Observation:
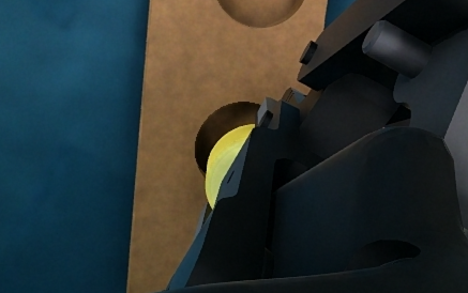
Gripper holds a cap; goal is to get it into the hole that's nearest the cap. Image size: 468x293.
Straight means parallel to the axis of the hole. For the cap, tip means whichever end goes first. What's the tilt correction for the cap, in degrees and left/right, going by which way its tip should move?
9° left

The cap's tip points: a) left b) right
b

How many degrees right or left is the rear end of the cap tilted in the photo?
9° left.

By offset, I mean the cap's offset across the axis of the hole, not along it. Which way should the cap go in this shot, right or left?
It should go left.

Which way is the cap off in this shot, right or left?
It's off to the right.

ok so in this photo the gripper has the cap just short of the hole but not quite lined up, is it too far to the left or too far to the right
too far to the right

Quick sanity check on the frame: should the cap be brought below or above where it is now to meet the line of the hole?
Above

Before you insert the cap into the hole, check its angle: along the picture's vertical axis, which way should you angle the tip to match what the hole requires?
Down

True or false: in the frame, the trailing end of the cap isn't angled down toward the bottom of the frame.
False
